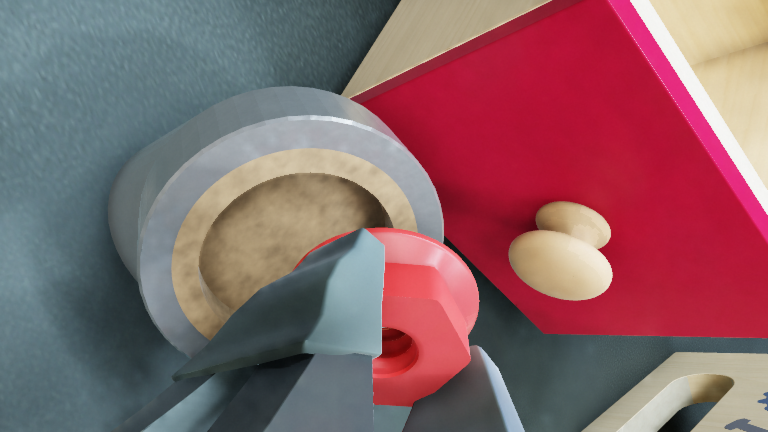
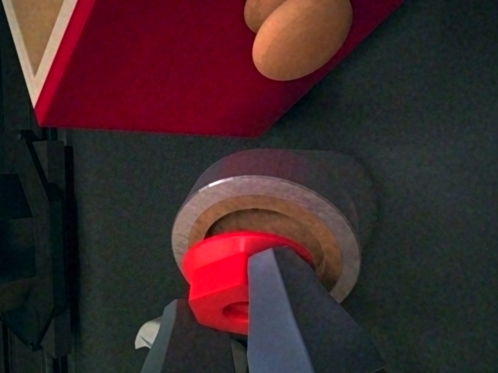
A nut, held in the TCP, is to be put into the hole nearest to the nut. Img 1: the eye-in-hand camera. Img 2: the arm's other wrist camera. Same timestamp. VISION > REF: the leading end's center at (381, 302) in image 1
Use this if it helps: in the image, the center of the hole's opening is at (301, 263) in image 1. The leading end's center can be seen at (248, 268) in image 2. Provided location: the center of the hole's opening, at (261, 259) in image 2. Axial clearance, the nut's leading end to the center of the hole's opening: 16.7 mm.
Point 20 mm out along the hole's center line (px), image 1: (323, 323)
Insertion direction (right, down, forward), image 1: [-0.30, -0.47, 0.83]
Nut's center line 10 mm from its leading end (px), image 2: (248, 303)
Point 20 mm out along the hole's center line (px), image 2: (250, 307)
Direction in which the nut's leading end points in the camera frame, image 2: [0.02, -0.74, 0.67]
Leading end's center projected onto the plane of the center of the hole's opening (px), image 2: (258, 230)
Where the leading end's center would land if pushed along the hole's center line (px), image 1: (357, 256)
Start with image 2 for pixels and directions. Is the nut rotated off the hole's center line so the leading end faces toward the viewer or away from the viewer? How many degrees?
15 degrees toward
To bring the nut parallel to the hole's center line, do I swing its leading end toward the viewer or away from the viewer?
Away
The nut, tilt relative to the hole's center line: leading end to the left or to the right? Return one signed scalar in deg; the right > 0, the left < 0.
-12
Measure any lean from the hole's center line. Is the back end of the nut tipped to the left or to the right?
right
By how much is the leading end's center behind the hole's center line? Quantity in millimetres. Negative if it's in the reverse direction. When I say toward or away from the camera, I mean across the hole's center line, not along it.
-11.4
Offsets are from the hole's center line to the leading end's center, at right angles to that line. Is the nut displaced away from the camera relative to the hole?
No
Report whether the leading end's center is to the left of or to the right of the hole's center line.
Left
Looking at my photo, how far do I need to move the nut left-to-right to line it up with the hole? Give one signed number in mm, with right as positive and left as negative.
+3.2 mm
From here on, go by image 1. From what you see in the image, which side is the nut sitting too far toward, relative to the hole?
The right
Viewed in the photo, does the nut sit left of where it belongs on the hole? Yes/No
No
